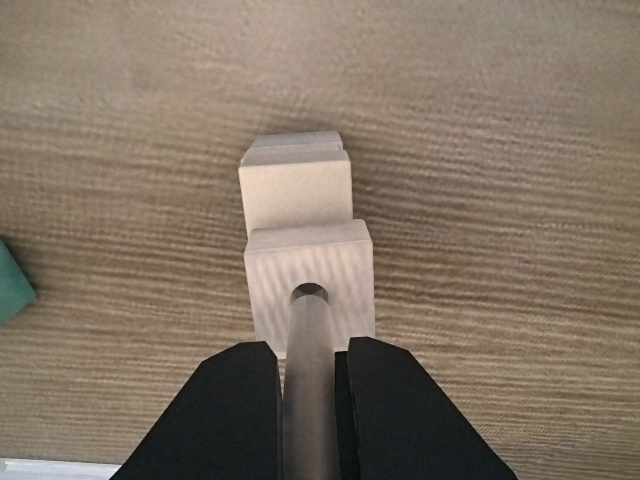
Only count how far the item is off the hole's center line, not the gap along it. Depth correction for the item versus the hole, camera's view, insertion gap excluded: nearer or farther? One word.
farther

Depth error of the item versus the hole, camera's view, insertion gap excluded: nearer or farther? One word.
nearer

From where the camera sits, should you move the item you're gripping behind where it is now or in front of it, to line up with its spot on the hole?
Behind
